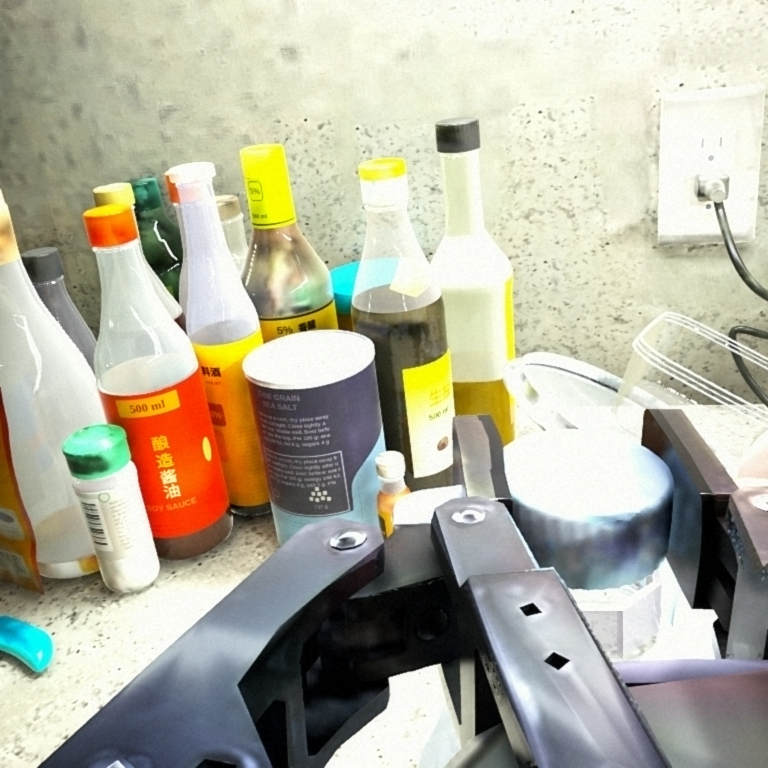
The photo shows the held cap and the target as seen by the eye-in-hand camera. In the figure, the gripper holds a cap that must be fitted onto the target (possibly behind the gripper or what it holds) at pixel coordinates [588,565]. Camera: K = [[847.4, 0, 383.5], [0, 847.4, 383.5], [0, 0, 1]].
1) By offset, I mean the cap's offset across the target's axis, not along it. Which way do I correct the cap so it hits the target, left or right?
right
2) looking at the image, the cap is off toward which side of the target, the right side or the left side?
the left side
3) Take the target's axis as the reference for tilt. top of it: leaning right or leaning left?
right
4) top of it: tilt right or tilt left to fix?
left
